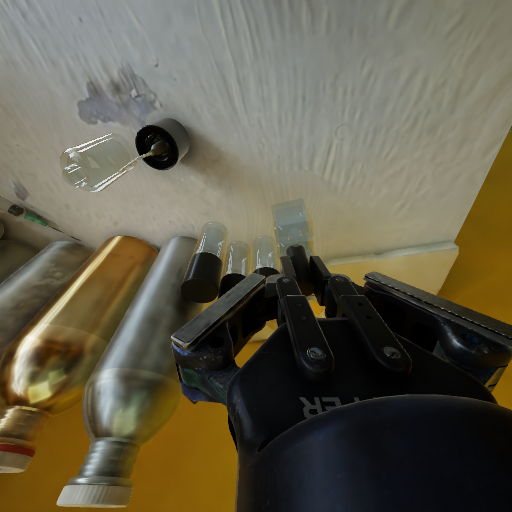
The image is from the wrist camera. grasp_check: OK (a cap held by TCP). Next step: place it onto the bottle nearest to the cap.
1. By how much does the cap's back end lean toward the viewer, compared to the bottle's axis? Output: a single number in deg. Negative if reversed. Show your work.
If it were straight, the cap would be seen about 43° from end-on
It's seen about 47° from end-on
Its back end leans 47 - 43 = 4° away from the viewer, so its leading end points toward the viewer
=> -4
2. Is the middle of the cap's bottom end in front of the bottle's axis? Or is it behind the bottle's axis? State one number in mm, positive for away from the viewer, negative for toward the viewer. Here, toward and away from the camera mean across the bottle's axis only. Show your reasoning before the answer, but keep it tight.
Leading end at x=296, y=263, bottle at x=296, y=241
Gap along the axis ≈ 21.8 mm
Pushed straight on, it lands at x=293, y=247
Its miss has a component of 5.5 px away from the viewer
Scale that way ≈ 0.89 px/mm
Offset = 5.5 / 0.89 = 6.2 mm
=> +6.2
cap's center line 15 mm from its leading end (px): x=299, y=277
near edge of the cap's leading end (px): x=294, y=255
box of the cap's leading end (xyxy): [285, 255, 308, 271]
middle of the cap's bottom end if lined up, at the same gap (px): x=299, y=257
